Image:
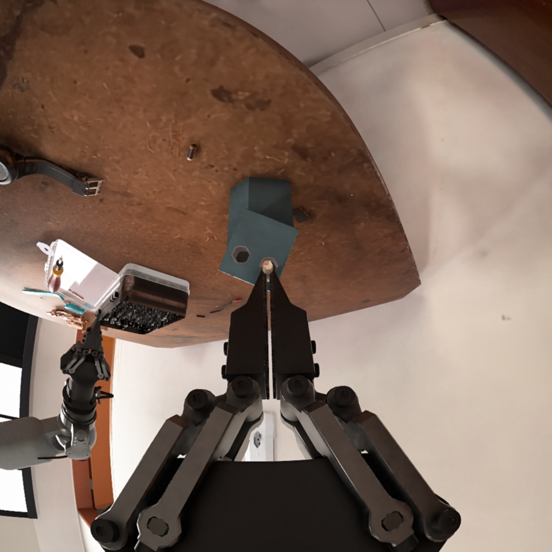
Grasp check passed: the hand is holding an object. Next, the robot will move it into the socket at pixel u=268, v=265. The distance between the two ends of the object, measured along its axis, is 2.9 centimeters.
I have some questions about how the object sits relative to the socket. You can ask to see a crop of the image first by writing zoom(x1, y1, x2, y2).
zoom(220, 240, 320, 340)
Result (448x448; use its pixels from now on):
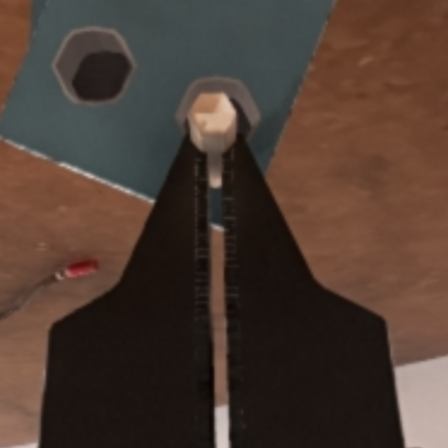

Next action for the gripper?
Tilt the object's back end 10 degrees toward the bottom of the picture, pivoting on its leading end. Move the object 8 mm toward the top of the picture. Then slide it straight in.
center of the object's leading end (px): (215, 177)
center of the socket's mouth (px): (218, 116)
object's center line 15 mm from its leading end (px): (214, 147)
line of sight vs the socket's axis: 5 degrees
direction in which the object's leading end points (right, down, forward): [-0.02, 0.22, 0.97]
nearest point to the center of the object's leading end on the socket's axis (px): (218, 112)
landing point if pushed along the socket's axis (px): (215, 179)
